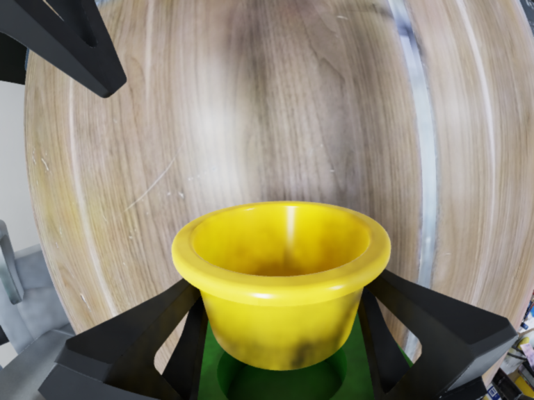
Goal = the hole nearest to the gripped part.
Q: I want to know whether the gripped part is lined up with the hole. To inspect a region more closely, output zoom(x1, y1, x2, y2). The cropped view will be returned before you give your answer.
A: zoom(130, 160, 370, 400)
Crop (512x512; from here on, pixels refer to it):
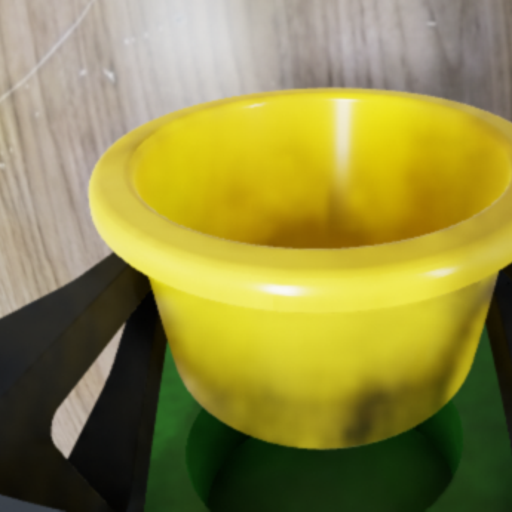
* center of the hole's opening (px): (322, 434)
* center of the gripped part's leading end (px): (324, 336)
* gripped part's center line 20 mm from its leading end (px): (323, 266)
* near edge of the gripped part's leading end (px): (338, 452)
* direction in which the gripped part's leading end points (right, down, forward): [0.04, 0.97, 0.25]
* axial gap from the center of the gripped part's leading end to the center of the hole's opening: 35.4 mm
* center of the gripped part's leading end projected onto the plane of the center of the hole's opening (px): (335, 435)
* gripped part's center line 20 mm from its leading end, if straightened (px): (316, 263)

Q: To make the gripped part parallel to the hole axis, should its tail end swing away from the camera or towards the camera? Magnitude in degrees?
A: 5° away

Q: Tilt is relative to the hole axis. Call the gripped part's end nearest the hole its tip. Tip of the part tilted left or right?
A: Left

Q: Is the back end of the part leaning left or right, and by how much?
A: Right, 4°

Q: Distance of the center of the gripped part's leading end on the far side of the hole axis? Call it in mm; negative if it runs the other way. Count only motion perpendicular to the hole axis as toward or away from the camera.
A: -0.8
